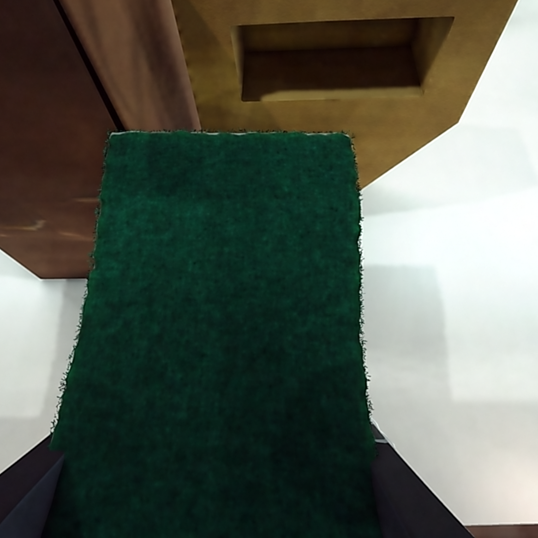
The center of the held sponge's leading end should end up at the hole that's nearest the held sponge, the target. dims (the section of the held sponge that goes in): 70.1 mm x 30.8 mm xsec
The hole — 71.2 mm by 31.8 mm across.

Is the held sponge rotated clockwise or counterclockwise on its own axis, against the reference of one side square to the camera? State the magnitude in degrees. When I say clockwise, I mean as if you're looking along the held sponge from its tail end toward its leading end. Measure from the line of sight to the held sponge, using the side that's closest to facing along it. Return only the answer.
6° counterclockwise
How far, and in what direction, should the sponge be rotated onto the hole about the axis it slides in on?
3 degrees counterclockwise
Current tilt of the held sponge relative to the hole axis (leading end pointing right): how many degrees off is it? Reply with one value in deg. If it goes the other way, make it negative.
0
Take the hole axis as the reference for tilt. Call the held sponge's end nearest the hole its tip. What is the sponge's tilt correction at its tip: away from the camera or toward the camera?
The tip needs 5° away from the camera.
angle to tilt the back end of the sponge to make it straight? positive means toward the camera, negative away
+5°
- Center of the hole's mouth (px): [335, 63]
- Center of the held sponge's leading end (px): [233, 157]
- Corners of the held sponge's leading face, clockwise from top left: [107, 124], [353, 126], [336, 185], [136, 183]
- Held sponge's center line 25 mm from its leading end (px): [229, 230]
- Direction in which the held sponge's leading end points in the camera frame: [0.02, -0.91, 0.41]
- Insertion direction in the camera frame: [0.03, -0.87, 0.49]
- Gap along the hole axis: 41.2 mm
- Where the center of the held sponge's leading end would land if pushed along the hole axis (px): [239, 69]
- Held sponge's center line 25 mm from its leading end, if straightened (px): [228, 226]
